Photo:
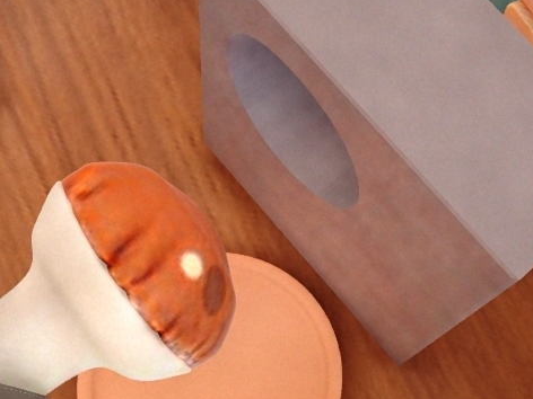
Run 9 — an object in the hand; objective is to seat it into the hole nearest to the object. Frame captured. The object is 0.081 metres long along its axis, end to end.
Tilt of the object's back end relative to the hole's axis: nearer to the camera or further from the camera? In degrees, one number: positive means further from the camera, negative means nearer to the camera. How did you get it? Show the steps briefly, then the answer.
If it were straight, the object would be seen about 80° from end-on
It's seen about 83° from end-on
Its back end leans 83 - 80 = 3° further from the camera, so its leading end points nearer to the camera
Answer: 3
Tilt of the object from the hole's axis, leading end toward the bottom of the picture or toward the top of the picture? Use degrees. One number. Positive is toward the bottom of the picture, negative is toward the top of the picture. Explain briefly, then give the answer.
Leading end at (208, 223)
50 mm back along its center line: (5, 356)
If it were straight, that would be at (13, 369)
The difference has a component of 15.8 px toward the top of the picture
At about 4.88 px/mm, that's 15.8 / 4.88 = 3.2 mm
Its back end leans asin(3.2 / 50) = 4° that way, so its leading end points toward the bottom of the picture
Answer: 4
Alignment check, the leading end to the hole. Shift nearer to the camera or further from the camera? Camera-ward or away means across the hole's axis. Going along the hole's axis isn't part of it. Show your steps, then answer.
Leading end at (208, 223), hole at (290, 124)
Gap along the axis ≈ 32.3 mm
Pushed straight in, it lands at (317, 142)
Its miss has a component of 11.1 px nearer to the camera
Scale that way ≈ 1.36 px/mm
Offset = 11.1 / 1.36 = 8.2 mm
Answer: further
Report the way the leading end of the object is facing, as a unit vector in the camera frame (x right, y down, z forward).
[0.79, -0.54, 0.29]
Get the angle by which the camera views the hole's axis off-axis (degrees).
71
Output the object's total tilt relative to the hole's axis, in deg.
5
